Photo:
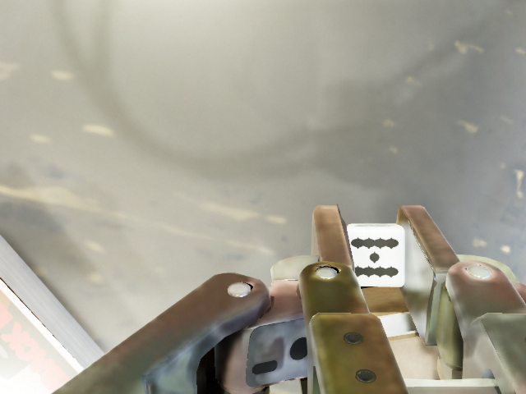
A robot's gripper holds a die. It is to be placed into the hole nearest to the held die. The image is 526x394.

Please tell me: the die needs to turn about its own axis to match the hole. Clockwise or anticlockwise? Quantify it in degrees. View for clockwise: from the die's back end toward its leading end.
anticlockwise, 9°
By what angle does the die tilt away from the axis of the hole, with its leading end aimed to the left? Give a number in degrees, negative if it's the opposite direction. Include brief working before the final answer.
Leading end at (374, 282)
10 mm back along its center line: (374, 246)
If it were straight, that would be at (368, 246)
The difference has a component of 5.4 px to the right
At about 3.68 px/mm, that's 5.4 / 3.68 = 1.5 mm
Its back end leans asin(1.5 / 10) = 9° that way, so its leading end points to the left
Answer: 9
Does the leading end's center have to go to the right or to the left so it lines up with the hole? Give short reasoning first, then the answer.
Leading end at (374, 282), hole at (396, 324)
Gap along the axis ≈ 12.3 mm
Pushed straight in, it lands at (381, 326)
Its miss has a component of 15.2 px to the left
Scale that way ≈ 3.68 px/mm
Offset = 15.2 / 3.68 = 4.1 mm
Answer: right
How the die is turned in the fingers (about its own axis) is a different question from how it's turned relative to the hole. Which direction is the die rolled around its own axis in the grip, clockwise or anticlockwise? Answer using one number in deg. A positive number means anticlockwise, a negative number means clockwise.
-10
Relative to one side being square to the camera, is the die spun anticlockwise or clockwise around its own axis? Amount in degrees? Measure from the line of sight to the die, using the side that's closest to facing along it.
0°
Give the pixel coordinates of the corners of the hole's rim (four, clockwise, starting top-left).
(359, 321), (420, 311), (437, 327), (369, 337)
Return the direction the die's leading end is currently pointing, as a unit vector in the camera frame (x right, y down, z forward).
[0.01, 1.00, 0.02]
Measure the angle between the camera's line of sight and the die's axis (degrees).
81°
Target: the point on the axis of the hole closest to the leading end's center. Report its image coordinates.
(389, 280)
